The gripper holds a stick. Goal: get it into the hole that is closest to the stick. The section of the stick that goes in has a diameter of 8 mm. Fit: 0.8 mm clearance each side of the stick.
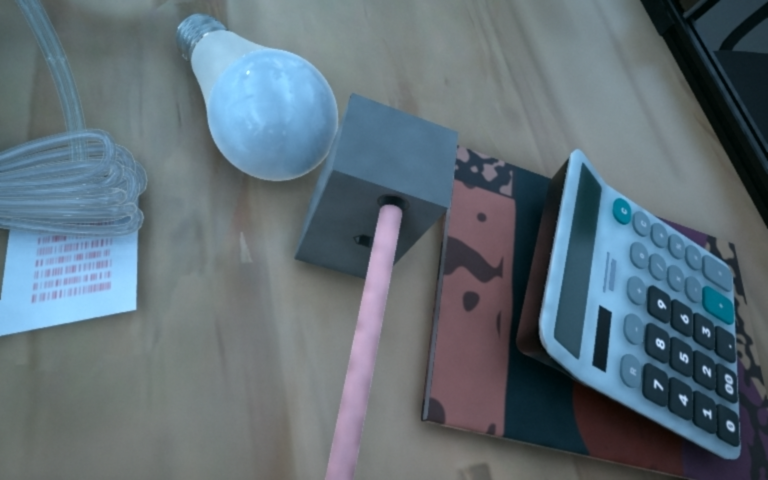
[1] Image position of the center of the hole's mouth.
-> [393, 203]
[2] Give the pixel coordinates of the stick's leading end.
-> [391, 207]
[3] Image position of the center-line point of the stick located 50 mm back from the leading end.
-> [364, 347]
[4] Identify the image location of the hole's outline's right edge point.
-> [406, 205]
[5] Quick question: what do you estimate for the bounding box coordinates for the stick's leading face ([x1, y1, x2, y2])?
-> [381, 203, 402, 211]
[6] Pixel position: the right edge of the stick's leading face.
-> [402, 209]
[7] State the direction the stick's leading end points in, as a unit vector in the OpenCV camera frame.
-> [0.18, -0.94, 0.29]
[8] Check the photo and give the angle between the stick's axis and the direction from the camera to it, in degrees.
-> 69.0°
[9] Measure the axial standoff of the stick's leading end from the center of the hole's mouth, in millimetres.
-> 1.6 mm
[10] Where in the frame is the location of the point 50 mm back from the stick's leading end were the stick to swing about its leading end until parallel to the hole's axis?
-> [367, 342]
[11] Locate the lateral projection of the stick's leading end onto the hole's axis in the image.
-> [392, 207]
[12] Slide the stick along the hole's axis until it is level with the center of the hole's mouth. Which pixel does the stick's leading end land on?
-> [392, 203]
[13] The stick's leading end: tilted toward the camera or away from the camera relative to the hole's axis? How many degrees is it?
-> toward, 10.8°
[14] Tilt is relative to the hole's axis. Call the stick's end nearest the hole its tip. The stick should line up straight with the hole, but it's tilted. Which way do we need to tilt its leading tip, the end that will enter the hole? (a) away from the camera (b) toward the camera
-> a
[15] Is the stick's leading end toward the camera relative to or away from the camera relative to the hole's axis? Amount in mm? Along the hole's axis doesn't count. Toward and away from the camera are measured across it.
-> away, 0.4 mm
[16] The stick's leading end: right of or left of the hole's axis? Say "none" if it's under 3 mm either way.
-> none
